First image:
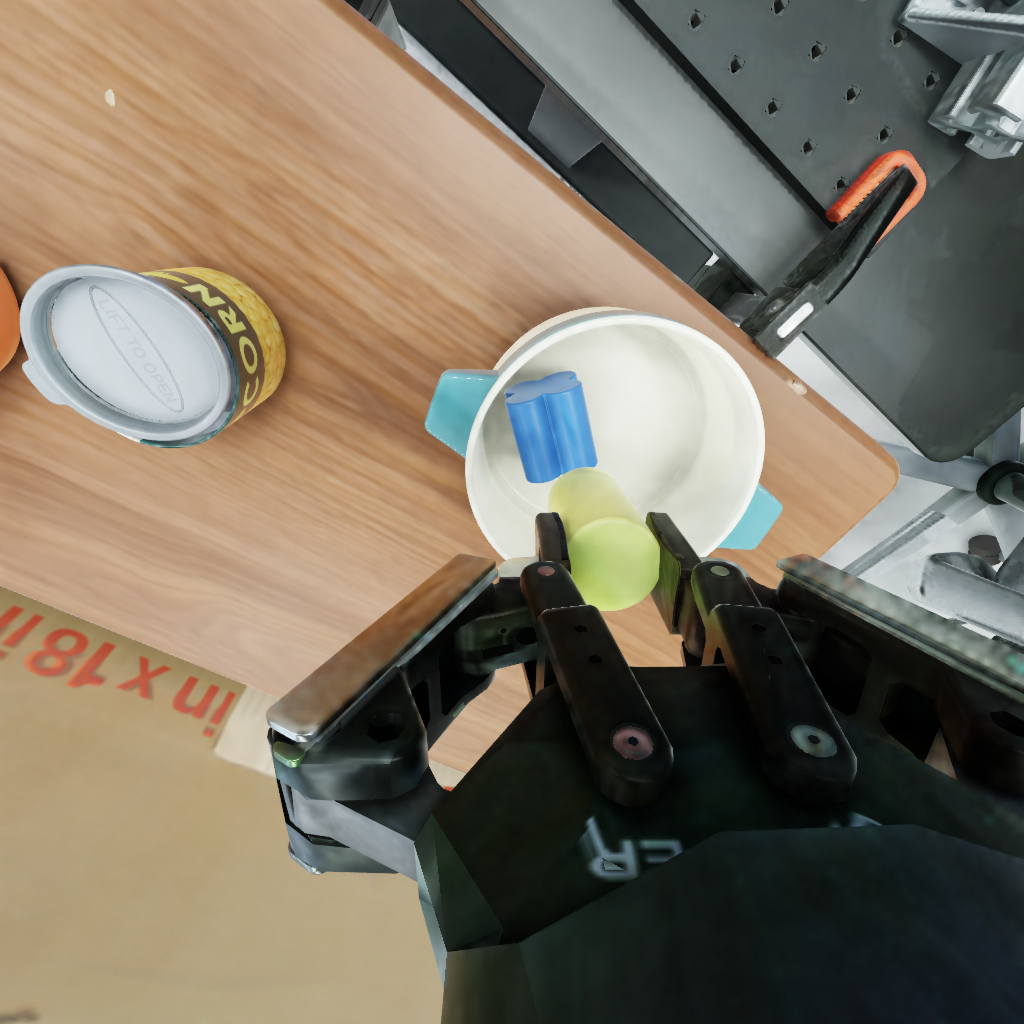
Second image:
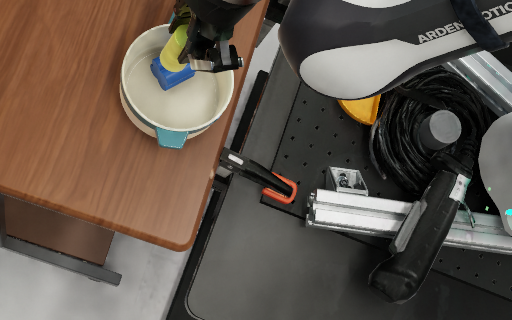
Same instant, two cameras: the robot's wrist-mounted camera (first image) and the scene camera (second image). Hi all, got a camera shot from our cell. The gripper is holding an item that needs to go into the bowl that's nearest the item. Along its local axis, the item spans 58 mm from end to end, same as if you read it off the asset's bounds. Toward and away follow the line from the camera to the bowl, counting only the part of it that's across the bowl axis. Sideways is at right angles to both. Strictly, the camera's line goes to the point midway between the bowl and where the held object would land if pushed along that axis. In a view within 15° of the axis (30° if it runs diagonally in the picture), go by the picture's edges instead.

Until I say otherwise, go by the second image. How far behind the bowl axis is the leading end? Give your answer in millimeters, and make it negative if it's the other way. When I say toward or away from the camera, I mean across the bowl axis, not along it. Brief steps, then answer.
The second image: leading end at [173, 59], bowl at [178, 76]
The first image: leading end at [585, 503], bowl at [615, 473]
Let g be the gap along the axis, d the offset away from the second image's camera, and s the offset to the right in the second image
s ≈ -13.5 mm
In the second image it looks 13.5 mm out along the axis: 0.37 g + 0.93 d + 0.02 s = 13.5
In the first image it looks 5.1 mm out along the axis: 0.45 g - 0.84 d - 0.31 s = 5.1
Solving: g = 17.0 mm, d = 8.0 mm
So: 8.0
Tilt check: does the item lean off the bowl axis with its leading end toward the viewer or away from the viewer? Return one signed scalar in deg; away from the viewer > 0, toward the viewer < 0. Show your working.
If it were straight, the item would be seen about 22° from end-on
It's seen about 30° from end-on
Its back end leans 30 - 22 = 8° away from the viewer, so its leading end points toward the viewer
So: -8
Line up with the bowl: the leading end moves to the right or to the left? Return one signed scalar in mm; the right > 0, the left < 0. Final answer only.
13.5
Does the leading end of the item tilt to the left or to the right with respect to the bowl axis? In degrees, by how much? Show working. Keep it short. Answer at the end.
Leading end at [173, 59]
30 mm back along its center line: [181, 48]
If it were straight, that would be at [177, 49]
The difference has a component of 2.6 px to the right
At about 0.96 px/mm, that's 2.6 / 0.96 = 2.7 mm
Its back end leans asin(2.7 / 30) = 5° that way, so its leading end points to the left
So: 5° left
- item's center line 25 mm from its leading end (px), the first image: [594, 526]
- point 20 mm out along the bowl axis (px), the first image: [625, 494]
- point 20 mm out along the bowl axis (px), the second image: [181, 70]
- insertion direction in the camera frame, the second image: [-0.24, 0.24, 0.94]
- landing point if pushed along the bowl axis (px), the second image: [170, 64]
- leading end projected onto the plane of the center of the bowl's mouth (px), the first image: [578, 485]
